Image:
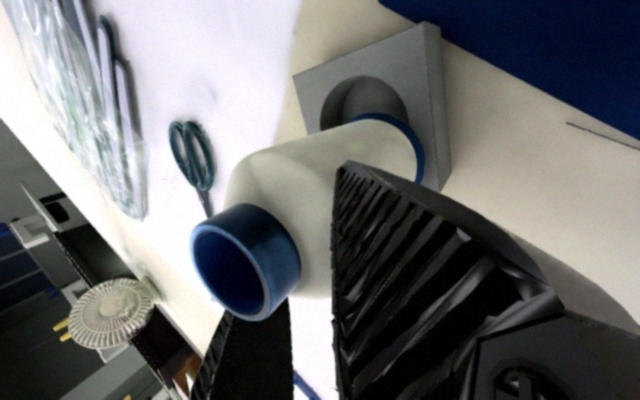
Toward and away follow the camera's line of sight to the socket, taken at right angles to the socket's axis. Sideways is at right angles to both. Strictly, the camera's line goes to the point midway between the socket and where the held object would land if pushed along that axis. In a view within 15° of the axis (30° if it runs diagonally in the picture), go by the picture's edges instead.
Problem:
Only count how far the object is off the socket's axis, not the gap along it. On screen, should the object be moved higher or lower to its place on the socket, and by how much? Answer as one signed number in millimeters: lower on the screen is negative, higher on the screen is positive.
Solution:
+22 mm
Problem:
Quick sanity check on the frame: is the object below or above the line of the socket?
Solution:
Below
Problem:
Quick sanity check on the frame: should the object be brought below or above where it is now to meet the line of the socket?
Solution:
Above
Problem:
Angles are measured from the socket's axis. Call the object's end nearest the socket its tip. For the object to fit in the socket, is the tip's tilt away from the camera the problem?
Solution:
Yes
